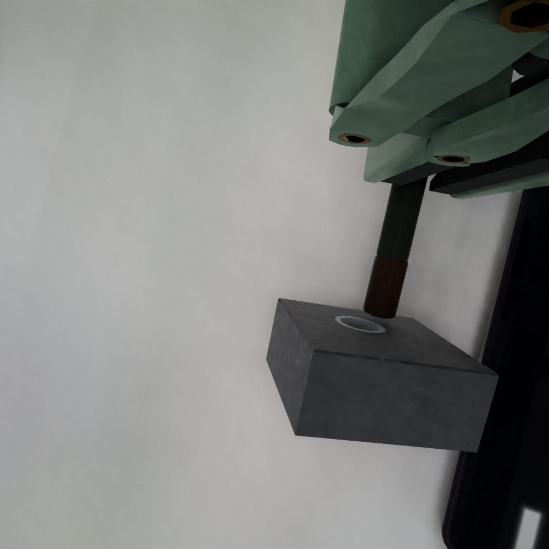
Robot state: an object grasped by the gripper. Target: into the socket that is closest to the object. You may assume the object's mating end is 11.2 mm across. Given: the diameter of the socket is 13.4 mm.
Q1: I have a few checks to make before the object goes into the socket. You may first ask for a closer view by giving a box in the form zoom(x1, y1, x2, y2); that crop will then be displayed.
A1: zoom(310, 230, 450, 370)
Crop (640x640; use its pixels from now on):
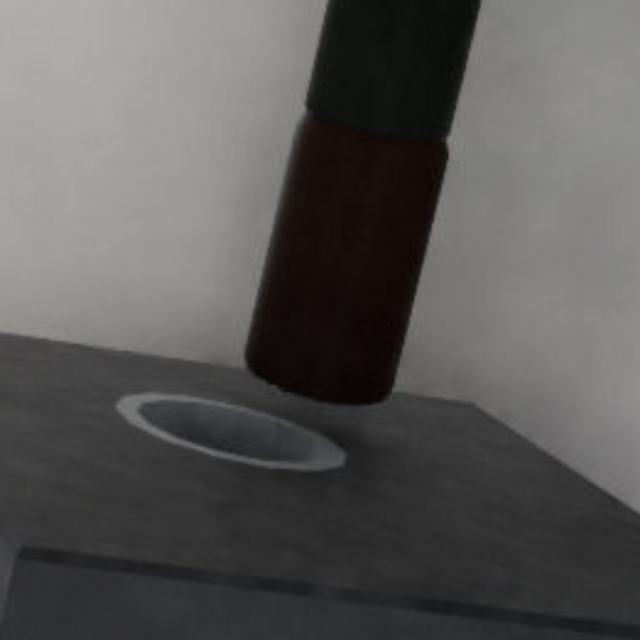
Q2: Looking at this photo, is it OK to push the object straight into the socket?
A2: Not yet. Shift the object 0.51 cm to the left and 0.85 cm toward the viewer. Then slide it straight in.
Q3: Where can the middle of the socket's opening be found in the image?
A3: [230, 430]
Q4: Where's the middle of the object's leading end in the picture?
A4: [314, 387]
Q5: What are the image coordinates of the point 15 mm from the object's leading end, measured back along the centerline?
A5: [360, 190]
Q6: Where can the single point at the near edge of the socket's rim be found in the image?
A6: [223, 452]
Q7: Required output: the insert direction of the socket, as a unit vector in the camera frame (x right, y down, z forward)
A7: [-0.19, 0.97, 0.17]
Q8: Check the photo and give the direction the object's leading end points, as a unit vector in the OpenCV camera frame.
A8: [-0.18, 0.96, 0.19]
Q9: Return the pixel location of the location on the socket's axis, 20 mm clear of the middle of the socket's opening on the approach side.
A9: [293, 155]
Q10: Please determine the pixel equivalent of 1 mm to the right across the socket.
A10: 14.4
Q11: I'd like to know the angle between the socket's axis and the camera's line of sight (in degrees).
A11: 77
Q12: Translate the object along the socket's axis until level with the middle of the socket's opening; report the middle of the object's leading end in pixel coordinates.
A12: [306, 421]
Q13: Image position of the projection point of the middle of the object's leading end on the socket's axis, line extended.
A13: [238, 394]
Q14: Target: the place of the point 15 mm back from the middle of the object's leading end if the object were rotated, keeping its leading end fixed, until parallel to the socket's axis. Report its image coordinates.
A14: [361, 190]
